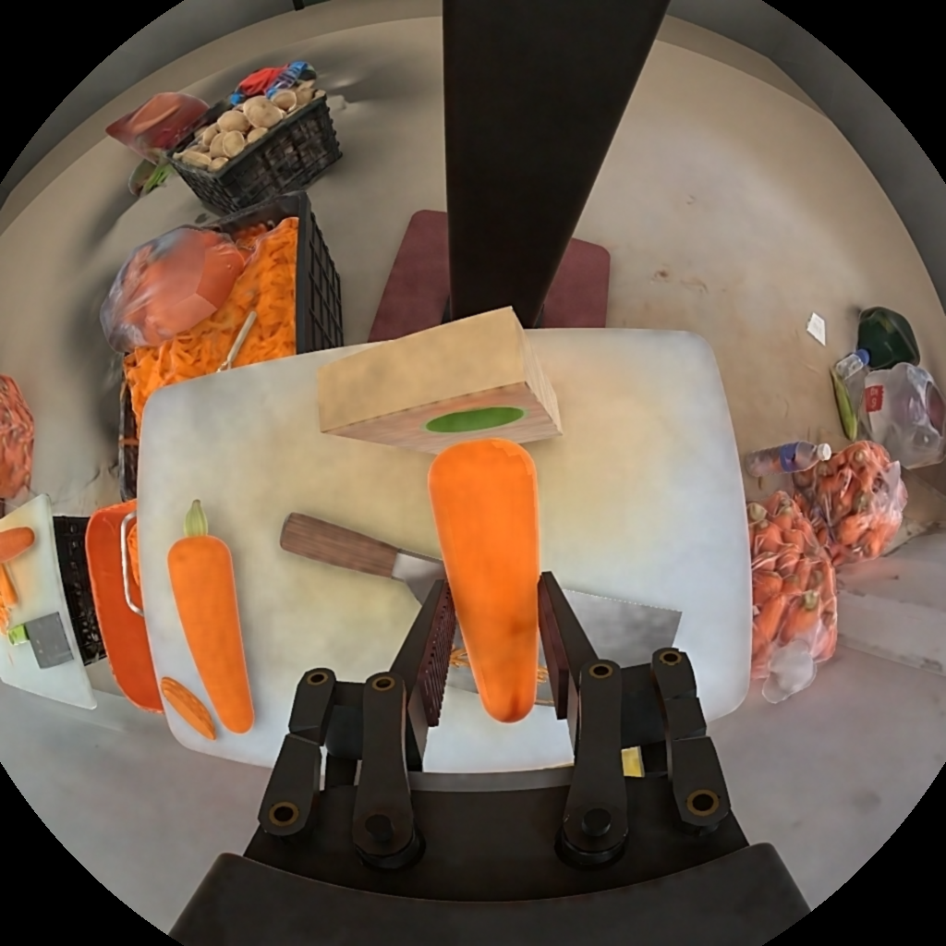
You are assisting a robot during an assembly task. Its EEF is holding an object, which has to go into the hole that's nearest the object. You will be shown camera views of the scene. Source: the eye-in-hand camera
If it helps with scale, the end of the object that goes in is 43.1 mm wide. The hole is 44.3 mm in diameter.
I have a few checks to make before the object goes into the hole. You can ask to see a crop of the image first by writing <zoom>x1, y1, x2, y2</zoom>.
<zoom>250, 380, 690, 820</zoom>
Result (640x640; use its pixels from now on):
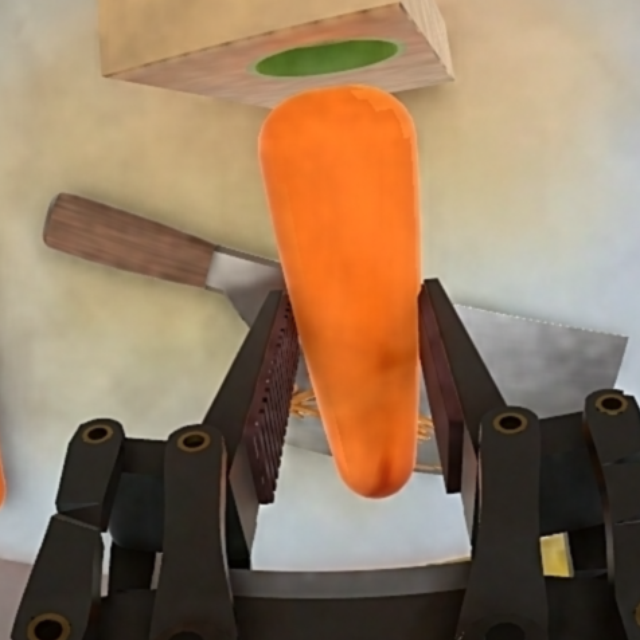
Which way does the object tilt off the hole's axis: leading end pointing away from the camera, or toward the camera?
Toward
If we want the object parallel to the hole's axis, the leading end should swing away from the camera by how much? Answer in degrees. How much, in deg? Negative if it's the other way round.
8
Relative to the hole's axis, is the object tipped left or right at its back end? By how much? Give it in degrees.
Left, 1 degree
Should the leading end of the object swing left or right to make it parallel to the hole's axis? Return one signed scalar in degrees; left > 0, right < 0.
1
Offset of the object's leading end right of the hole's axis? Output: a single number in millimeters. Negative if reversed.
-0.2
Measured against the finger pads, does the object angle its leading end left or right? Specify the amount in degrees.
Left, 2 degrees
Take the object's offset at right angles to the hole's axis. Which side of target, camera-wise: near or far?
Near.
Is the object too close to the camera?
Yes.
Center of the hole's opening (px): [327, 60]
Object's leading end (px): [330, 87]
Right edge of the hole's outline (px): [398, 50]
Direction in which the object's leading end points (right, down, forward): [-0.13, -0.99, -0.07]
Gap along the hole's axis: 10.1 mm
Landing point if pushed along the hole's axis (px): [325, 53]
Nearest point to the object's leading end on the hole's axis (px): [331, 92]
